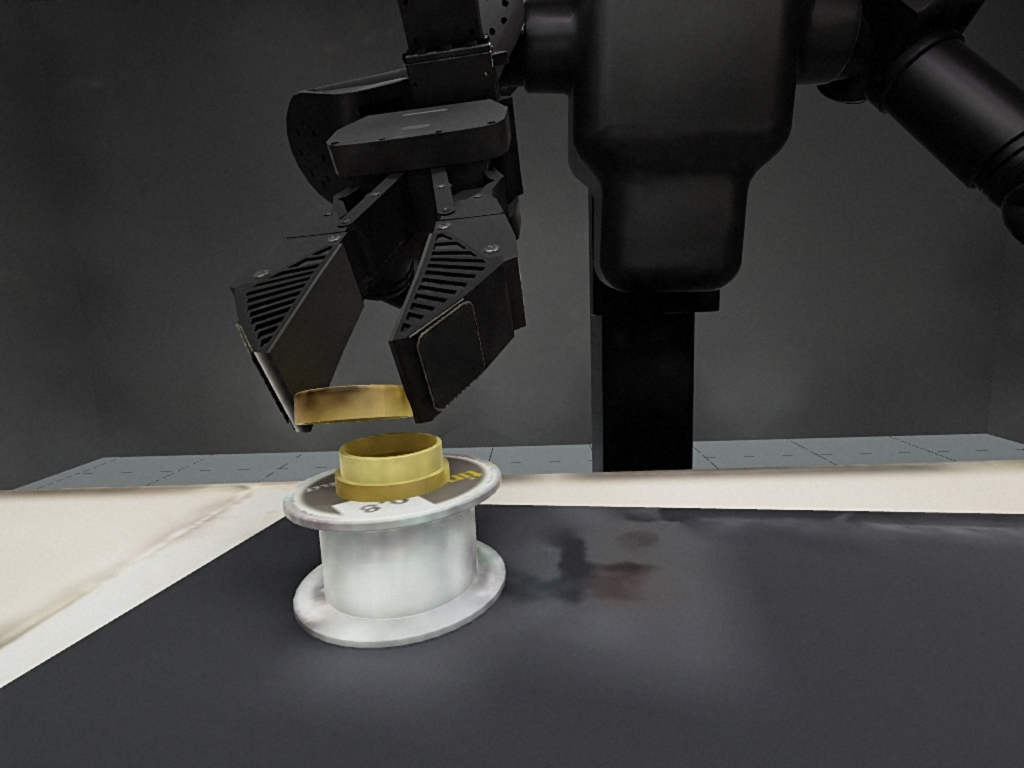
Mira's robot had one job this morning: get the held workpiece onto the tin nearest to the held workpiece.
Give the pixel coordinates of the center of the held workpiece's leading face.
[356, 420]
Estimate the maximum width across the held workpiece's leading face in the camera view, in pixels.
119 px
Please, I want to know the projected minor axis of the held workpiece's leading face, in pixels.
4 px
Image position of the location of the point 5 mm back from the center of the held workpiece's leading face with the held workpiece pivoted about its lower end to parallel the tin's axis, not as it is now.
[354, 401]
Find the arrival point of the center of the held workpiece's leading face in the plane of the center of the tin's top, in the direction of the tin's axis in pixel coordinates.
[358, 446]
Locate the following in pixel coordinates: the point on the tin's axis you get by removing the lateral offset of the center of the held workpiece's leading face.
[389, 418]
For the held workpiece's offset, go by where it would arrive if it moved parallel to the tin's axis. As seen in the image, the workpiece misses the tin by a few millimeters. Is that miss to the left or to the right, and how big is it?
To the left, 8.4 mm
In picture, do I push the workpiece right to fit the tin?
Yes
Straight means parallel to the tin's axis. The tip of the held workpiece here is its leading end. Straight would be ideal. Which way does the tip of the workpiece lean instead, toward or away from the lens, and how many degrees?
Toward the lens, 13°
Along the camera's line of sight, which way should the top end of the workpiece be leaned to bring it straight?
Toward the camera
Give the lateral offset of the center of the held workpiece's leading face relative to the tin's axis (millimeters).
8.5 mm
